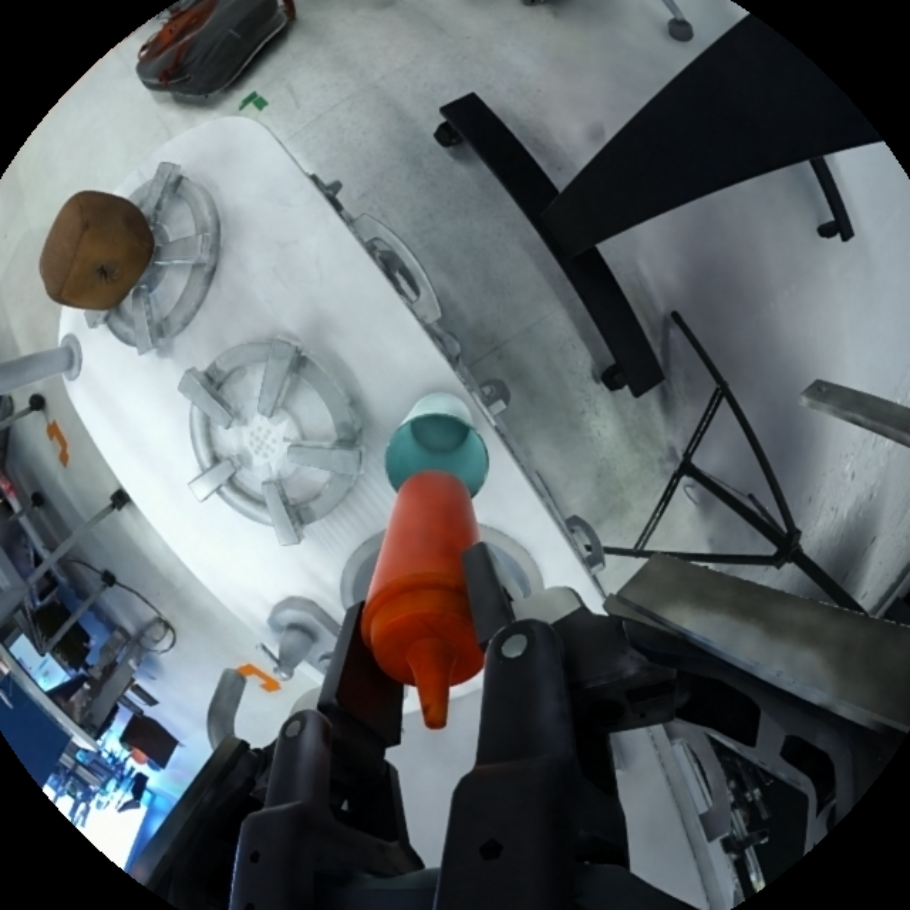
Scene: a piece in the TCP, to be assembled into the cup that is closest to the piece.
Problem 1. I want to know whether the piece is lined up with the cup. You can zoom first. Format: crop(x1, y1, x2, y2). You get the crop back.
crop(150, 390, 650, 890)
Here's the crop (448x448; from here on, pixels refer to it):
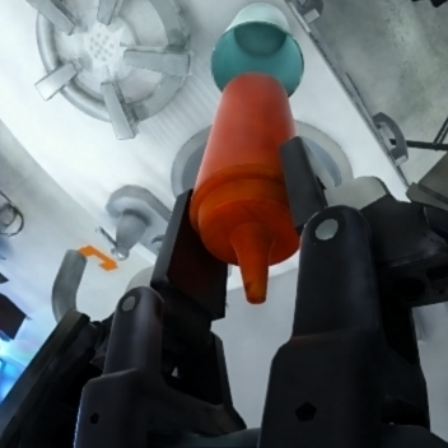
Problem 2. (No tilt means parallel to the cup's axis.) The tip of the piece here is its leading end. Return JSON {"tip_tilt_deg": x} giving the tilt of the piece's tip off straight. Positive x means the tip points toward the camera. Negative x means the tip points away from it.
{"tip_tilt_deg": -6.1}
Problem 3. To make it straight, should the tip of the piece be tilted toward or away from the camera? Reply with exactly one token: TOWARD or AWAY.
TOWARD
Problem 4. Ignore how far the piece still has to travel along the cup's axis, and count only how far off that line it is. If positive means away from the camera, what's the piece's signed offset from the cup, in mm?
+17 mm
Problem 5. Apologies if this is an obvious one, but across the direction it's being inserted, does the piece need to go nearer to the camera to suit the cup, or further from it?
nearer
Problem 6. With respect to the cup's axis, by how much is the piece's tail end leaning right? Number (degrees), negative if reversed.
1.4
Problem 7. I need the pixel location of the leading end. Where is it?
(254, 103)
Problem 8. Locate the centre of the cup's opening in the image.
(256, 67)
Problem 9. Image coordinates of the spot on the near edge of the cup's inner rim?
(261, 23)
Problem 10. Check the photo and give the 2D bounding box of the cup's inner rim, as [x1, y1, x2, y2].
[212, 23, 302, 107]
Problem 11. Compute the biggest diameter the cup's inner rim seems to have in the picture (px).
90 px
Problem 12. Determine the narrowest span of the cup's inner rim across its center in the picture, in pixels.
83 px
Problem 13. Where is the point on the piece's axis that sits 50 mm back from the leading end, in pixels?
(253, 156)
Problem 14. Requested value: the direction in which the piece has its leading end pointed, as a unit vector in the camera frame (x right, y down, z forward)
[-0.05, -0.25, 0.97]
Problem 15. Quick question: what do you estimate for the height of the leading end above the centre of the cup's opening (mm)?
6 mm
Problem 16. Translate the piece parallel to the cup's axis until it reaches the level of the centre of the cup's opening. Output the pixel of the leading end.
(255, 98)
